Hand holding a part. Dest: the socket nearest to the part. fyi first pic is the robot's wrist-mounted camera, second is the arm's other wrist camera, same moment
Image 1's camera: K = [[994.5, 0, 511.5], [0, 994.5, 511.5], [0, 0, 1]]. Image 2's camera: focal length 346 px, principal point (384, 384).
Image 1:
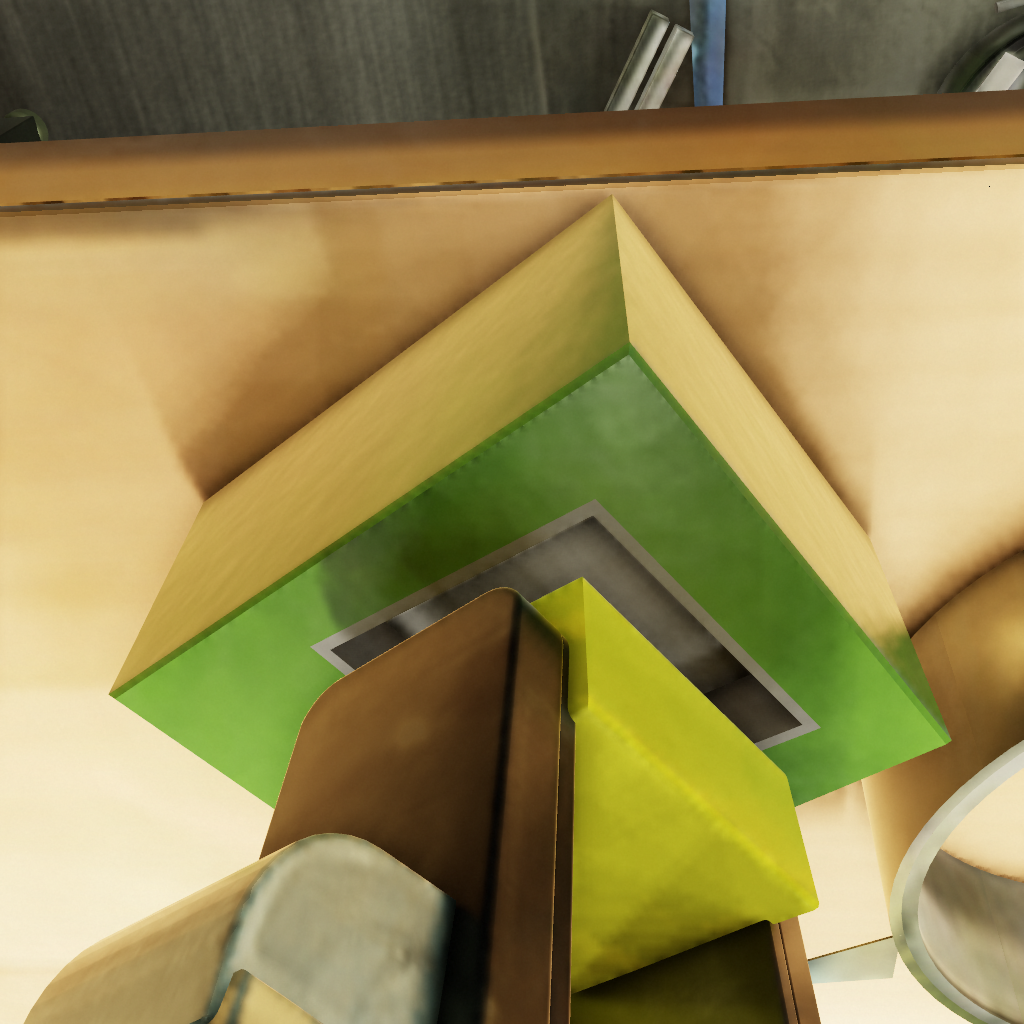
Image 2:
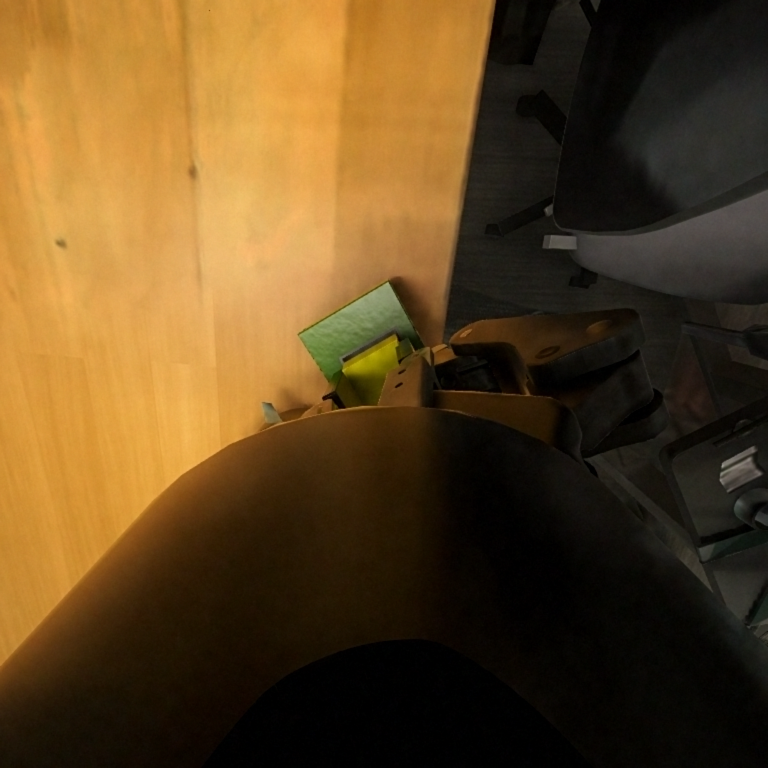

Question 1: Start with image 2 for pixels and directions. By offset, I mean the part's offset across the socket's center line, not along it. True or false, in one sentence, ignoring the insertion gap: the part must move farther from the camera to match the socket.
True, it must move farther from the camera.
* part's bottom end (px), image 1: (564, 734)
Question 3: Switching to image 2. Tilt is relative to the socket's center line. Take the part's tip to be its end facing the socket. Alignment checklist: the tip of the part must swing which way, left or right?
right
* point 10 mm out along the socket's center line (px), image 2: (380, 374)
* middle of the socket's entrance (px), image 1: (570, 688)
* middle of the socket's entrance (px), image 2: (380, 368)
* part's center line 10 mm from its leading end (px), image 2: (381, 377)
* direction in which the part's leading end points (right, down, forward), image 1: [0.03, -0.56, 0.83]
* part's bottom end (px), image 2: (380, 370)
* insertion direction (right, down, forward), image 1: [0.04, -0.59, 0.80]
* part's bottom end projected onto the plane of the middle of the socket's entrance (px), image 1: (563, 687)
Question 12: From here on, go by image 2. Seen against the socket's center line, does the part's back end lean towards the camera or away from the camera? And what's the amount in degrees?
1 degree away
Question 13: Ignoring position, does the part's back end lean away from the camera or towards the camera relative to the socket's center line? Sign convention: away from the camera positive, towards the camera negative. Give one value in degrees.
+1
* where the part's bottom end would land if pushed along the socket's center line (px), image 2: (381, 367)
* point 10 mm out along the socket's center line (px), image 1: (571, 773)
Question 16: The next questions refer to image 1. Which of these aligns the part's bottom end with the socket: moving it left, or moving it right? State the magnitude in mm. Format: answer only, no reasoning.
0.6 mm right
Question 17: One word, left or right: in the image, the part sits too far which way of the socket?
left
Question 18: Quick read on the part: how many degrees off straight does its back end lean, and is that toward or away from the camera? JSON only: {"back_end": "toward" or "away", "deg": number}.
{"back_end": "toward", "deg": 2}
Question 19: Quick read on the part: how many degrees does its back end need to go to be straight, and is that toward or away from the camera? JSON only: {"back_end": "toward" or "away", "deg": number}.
{"back_end": "away", "deg": 2}
